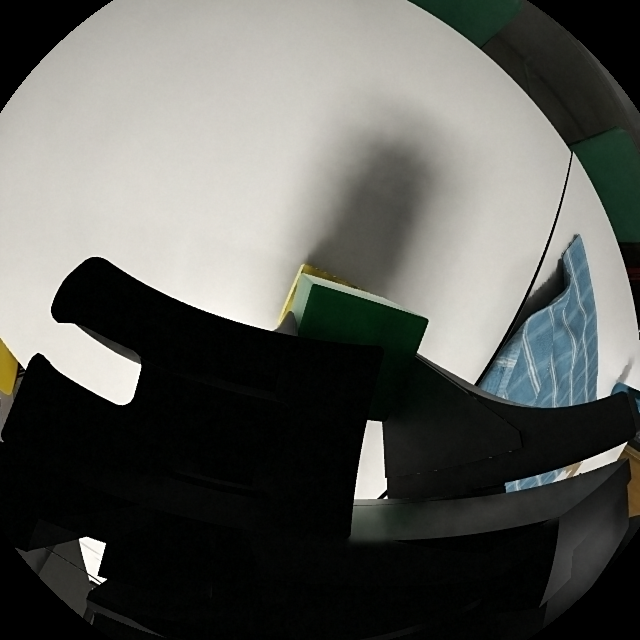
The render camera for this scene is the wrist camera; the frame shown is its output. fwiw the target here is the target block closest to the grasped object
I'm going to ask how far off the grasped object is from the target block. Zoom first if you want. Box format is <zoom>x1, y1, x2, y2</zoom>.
<zoom>230, 210, 430, 410</zoom>
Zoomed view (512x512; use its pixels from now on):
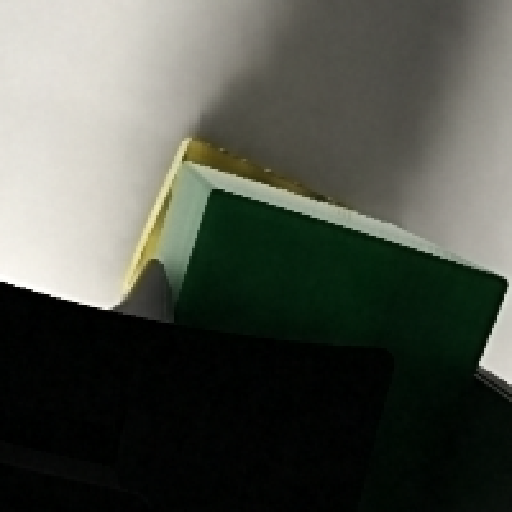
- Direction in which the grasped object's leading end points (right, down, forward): [-0.15, -0.25, 0.96]
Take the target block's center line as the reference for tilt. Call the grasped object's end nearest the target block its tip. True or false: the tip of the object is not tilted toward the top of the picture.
False
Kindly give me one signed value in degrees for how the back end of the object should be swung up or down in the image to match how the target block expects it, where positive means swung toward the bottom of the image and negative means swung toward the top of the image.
-3°
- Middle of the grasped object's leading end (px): (258, 301)
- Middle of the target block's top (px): (240, 260)
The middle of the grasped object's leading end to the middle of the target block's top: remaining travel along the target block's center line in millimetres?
Hard to tell from nearly end-on: about 18 to 37 mm. A side view would help.
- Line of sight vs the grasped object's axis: 20 degrees
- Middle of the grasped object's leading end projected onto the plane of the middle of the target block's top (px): (239, 273)
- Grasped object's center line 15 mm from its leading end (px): (273, 323)
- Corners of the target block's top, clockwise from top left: (191, 135), (360, 212), (285, 375), (117, 310)
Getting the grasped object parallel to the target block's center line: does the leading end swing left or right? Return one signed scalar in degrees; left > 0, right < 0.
-2
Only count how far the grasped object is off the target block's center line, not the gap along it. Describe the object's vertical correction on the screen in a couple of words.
Move it up
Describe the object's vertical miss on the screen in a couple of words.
Too far down
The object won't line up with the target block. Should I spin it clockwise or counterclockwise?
Spin it 7° clockwise.
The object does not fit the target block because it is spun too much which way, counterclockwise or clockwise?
counterclockwise
